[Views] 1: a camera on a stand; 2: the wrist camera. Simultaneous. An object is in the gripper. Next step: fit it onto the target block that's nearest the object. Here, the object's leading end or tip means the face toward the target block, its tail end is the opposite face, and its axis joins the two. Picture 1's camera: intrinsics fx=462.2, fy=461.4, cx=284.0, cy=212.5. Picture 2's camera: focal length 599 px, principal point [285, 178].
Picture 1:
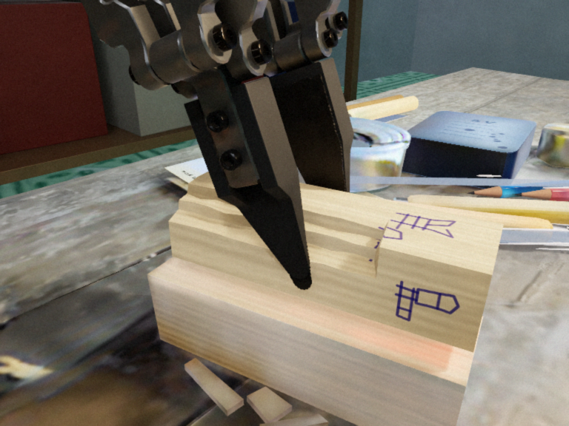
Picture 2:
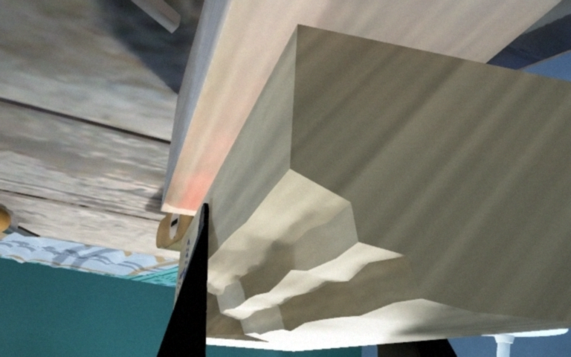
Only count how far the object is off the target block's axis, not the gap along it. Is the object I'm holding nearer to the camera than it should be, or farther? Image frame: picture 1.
It's farther than it should be.
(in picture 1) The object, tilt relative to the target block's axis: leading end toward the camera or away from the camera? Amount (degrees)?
0°
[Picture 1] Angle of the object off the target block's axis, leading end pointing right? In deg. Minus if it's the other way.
0
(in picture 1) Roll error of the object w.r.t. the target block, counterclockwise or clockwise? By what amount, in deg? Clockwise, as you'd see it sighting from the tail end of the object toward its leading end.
0°
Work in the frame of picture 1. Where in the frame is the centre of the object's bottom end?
[320, 273]
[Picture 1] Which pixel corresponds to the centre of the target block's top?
[303, 293]
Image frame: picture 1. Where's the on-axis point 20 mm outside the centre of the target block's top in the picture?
[304, 241]
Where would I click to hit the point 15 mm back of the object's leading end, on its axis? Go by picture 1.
[322, 233]
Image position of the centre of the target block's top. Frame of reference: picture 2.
[281, 147]
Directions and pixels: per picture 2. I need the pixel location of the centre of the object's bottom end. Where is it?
[298, 193]
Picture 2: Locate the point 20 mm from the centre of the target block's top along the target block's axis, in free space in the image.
[271, 265]
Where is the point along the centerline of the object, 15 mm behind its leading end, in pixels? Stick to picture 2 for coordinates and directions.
[293, 280]
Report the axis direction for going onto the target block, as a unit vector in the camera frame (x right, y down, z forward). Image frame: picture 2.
[0.07, -0.94, 0.32]
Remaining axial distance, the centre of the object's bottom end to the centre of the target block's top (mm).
6 mm
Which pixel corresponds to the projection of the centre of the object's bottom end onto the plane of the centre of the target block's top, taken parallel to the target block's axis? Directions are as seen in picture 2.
[301, 159]
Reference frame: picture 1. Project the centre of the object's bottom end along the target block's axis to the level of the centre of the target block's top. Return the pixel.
[319, 289]
